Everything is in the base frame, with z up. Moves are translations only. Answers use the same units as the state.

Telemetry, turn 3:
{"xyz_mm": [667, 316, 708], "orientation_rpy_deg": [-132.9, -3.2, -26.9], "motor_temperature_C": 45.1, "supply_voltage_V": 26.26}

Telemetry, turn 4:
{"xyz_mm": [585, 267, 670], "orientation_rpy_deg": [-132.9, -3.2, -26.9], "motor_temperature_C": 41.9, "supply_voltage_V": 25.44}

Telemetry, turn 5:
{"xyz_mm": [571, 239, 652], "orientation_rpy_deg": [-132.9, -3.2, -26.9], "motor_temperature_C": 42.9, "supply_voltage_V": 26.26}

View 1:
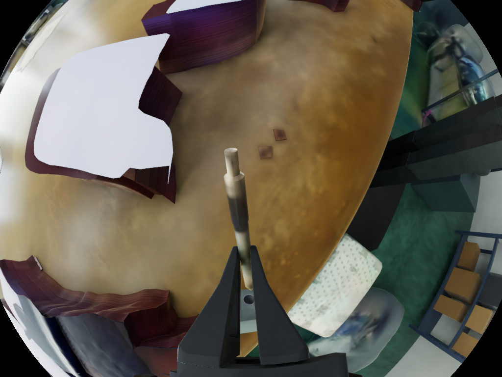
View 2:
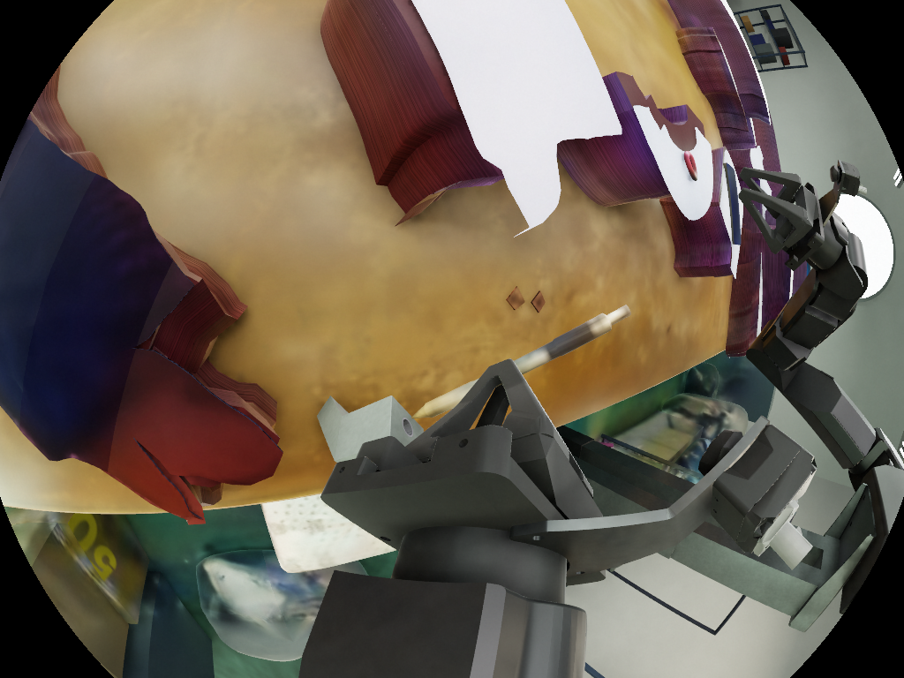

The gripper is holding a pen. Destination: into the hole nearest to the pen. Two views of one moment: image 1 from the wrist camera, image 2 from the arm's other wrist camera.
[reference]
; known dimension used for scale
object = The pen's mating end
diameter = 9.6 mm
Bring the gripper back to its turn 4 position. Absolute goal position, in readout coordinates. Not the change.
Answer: [585, 267, 670]
